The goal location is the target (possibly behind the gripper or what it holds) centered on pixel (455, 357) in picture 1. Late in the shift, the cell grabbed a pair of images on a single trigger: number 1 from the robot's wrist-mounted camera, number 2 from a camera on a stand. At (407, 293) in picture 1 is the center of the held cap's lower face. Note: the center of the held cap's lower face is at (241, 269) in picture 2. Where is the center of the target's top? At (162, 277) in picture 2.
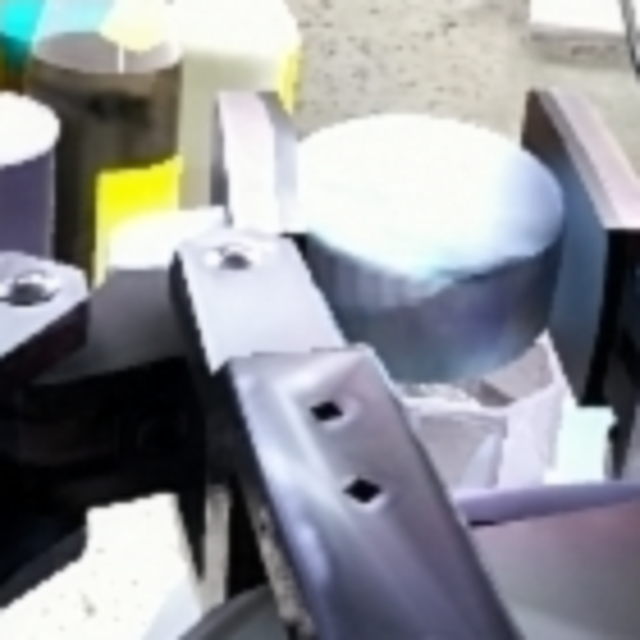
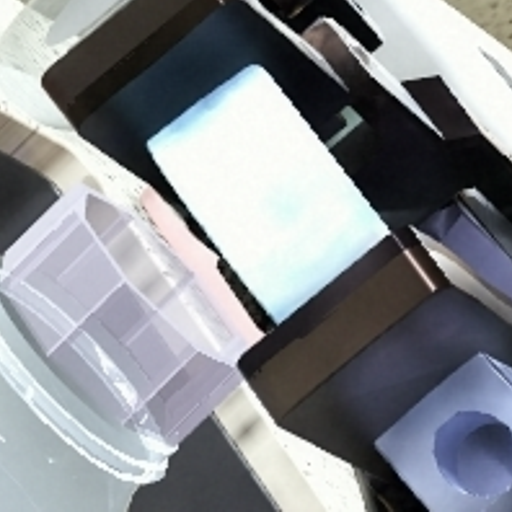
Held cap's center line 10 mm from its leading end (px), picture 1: (417, 220)
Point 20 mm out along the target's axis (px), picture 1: (478, 195)
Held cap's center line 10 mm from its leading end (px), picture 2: (319, 209)
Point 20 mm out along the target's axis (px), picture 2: (299, 144)
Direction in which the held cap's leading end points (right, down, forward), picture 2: [-0.79, 0.61, -0.02]
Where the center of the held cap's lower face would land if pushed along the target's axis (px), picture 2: (190, 319)
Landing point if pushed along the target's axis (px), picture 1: (399, 350)
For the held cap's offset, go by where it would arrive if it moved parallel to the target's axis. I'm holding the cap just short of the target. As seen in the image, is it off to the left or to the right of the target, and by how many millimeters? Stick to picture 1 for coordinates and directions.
To the left, 6.4 mm
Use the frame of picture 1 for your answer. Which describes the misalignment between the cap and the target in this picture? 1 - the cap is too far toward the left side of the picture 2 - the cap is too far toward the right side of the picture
1
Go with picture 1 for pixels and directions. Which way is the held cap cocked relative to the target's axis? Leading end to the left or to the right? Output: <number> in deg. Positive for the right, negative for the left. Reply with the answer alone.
-0.9
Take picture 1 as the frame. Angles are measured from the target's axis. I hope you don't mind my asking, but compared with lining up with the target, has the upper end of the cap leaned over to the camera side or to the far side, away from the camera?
Camera side
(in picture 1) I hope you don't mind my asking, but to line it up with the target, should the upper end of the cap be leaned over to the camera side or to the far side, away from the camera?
Far side
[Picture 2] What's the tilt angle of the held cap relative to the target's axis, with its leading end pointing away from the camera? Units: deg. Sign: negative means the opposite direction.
-9.7
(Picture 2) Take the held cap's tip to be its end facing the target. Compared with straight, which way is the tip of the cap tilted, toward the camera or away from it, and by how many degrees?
Toward the camera, 9.7°
